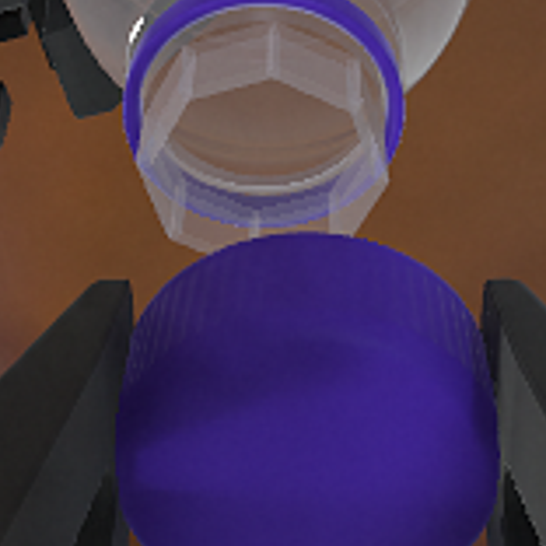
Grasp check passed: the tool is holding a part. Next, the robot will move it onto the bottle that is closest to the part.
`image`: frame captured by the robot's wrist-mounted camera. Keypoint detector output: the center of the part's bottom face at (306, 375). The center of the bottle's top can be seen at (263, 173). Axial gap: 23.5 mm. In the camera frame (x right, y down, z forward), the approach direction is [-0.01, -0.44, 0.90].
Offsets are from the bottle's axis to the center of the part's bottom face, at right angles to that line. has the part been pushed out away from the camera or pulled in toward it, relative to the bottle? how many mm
pushed out away from the camera, 3 mm
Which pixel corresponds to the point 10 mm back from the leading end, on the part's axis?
(307, 471)
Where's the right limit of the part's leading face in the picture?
(486, 376)
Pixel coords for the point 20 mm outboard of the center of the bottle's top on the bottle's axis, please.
(259, 319)
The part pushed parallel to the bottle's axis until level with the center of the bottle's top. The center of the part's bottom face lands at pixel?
(303, 197)
